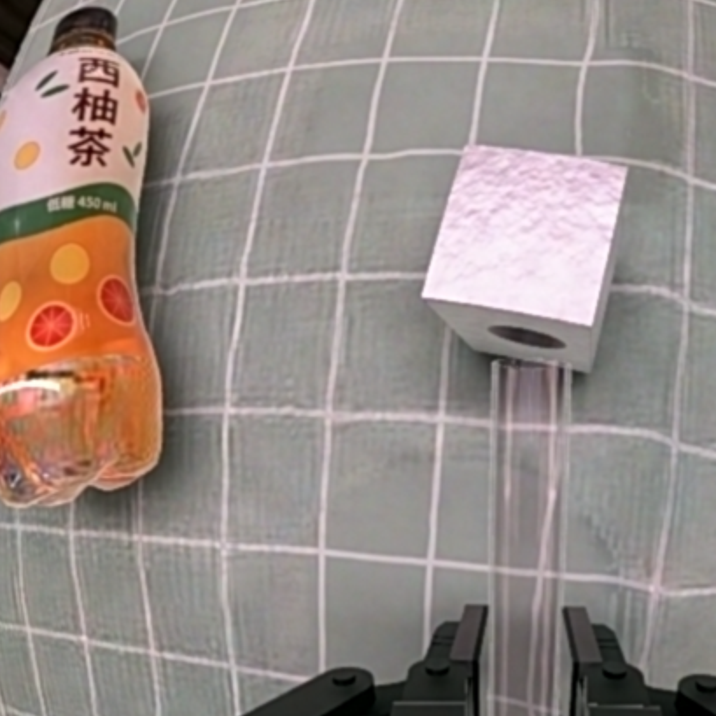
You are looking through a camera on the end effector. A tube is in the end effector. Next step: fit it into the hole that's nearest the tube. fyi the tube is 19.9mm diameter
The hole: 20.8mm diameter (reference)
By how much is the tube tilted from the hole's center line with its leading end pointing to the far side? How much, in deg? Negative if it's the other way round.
-1
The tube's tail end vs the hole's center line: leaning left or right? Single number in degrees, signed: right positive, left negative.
+11
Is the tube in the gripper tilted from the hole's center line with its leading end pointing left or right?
left
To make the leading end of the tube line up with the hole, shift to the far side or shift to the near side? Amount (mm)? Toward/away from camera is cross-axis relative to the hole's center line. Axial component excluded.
Unclear from this view: probably between 3 mm to the near side and 7 mm to the far side. A closer look or another angle would help.
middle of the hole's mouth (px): [526, 337]
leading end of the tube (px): [531, 363]
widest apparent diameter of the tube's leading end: 79 px
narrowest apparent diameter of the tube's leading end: 11 px
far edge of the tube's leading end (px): [530, 368]
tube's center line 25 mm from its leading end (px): [529, 460]
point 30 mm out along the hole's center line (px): [501, 449]
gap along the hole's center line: 7 mm
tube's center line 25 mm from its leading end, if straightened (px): [510, 458]
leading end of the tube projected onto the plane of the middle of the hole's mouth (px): [537, 338]
